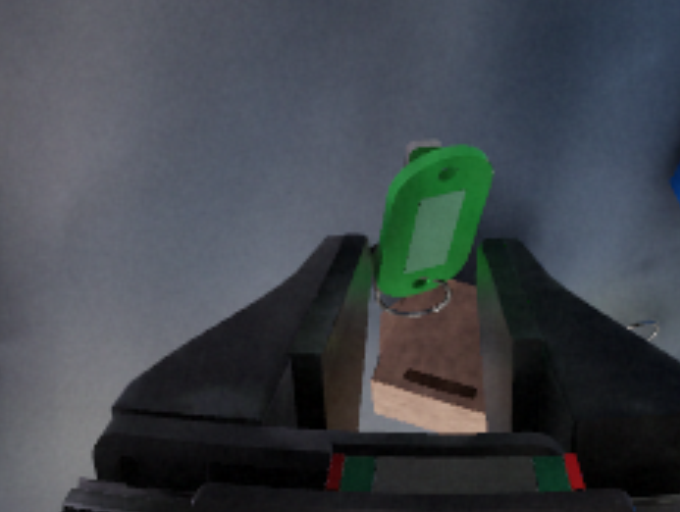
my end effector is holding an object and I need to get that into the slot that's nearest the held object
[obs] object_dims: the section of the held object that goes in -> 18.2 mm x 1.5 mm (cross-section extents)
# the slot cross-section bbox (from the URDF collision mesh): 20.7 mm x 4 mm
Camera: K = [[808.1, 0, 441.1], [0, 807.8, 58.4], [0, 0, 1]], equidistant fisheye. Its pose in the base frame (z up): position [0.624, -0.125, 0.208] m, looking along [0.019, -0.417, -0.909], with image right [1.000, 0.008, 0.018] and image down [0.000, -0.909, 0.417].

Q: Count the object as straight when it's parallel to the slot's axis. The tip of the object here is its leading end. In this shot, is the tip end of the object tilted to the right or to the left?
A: It's tilted to the left.
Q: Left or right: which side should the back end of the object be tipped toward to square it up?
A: Left
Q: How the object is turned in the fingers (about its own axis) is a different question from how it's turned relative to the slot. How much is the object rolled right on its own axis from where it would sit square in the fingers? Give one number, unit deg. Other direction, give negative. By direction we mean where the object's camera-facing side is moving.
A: +4
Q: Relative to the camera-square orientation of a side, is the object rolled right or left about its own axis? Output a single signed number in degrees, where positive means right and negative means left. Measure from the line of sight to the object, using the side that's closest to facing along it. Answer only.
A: +14
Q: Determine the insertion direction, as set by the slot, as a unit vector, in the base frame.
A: [0.00, -0.95, -0.31]
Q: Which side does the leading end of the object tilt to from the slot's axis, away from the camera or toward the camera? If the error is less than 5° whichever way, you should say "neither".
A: neither
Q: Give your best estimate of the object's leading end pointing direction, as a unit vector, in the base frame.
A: [-0.13, -0.95, -0.29]
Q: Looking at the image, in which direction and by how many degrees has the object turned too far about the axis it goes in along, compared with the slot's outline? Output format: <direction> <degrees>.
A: counterclockwise 22
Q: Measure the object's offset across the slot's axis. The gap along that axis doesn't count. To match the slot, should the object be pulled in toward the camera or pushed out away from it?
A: Pulled in
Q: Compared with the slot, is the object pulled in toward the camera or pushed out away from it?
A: Pushed out
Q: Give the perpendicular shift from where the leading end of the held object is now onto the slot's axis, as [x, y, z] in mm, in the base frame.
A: [7.8, -1.4, 4.3]
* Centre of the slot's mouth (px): (440, 384)
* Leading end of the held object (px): (409, 315)
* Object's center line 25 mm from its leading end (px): (421, 259)
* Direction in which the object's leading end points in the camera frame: [-0.14, 0.74, 0.65]
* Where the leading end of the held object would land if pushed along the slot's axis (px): (411, 369)
